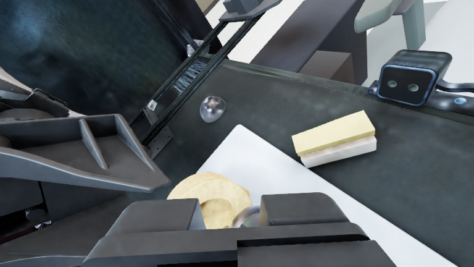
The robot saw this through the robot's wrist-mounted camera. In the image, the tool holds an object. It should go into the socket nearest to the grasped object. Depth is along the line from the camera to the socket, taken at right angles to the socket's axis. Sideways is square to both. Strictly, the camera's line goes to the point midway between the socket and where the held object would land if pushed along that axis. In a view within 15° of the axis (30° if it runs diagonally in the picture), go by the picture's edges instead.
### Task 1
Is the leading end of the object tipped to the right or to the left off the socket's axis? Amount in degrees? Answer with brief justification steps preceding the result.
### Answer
Leading end at (247, 216)
10 mm back along its center line: (252, 224)
If it were straight, that would be at (253, 221)
The difference has a component of 2.8 px to the left
At about 1.19 px/mm, that's 2.8 / 1.19 = 2.4 mm
Its back end leans asin(2.4 / 10) = 14° that way, so its leading end points to the right
Final answer: 14° right

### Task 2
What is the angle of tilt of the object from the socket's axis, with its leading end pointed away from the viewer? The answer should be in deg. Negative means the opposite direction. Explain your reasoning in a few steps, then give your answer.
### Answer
If it were straight, the object would be seen about 39° from end-on
It's seen about 46° from end-on
Its back end leans 46 - 39 = 7° away from the viewer, so its leading end points toward the viewer
Final answer: -7
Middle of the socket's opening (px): (214, 226)
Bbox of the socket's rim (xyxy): [185, 198, 239, 255]
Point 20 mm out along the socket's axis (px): (222, 238)
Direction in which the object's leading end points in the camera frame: [-0.33, -0.26, 0.91]
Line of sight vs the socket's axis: 34°
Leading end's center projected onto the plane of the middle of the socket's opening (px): (242, 211)
